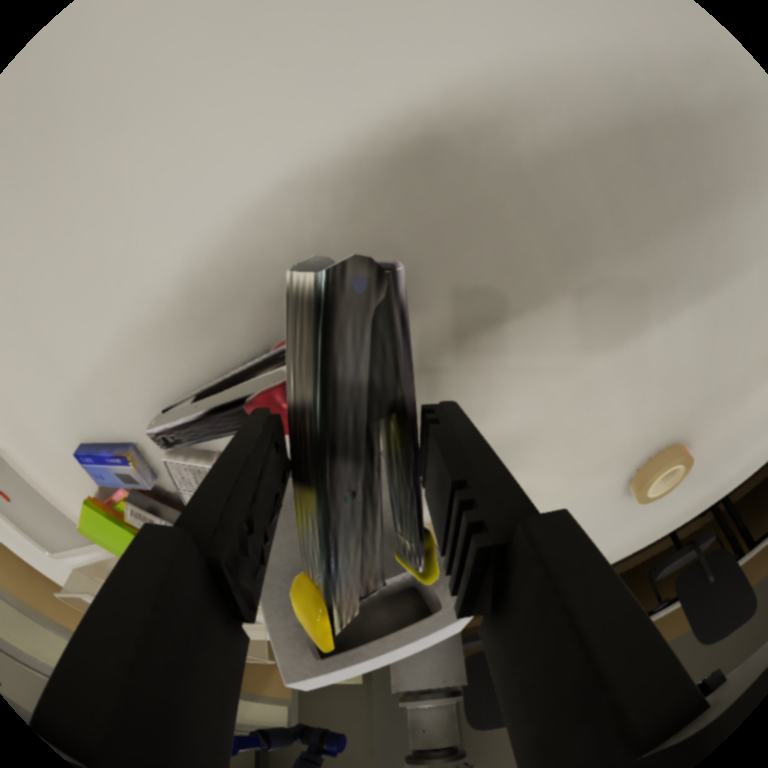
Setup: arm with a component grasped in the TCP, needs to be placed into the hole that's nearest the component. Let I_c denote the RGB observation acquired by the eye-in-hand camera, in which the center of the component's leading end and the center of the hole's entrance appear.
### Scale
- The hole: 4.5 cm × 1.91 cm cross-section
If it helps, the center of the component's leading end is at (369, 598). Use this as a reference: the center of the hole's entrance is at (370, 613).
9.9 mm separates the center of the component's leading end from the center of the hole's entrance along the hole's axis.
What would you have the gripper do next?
Tilt the component's tail end 13.1 deg nearer to the camera, pivoting on its leading end. Turn it 14.2 deg clockwise, as seen from its tail end. Move the component 2.5 mm nearer to the camera. Then slide it straight in.

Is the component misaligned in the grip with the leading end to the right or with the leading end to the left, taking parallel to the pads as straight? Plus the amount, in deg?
0.5 deg right

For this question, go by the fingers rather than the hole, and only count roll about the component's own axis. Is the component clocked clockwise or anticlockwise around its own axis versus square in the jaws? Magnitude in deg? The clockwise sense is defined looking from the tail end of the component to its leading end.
33.5 deg anticlockwise

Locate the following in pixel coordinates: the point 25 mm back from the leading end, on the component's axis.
(364, 549)

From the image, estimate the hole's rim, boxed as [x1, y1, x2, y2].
[296, 565, 445, 661]

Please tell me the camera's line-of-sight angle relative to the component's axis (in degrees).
30.9

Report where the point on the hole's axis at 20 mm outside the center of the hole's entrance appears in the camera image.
(367, 596)

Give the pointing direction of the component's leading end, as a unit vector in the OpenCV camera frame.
[0.02, 0.92, 0.39]

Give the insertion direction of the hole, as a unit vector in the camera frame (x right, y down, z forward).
[0.01, 0.81, 0.59]

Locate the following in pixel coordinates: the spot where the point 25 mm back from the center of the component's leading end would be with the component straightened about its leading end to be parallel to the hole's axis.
(364, 568)

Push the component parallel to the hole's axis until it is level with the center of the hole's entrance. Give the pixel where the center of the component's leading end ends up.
(370, 607)
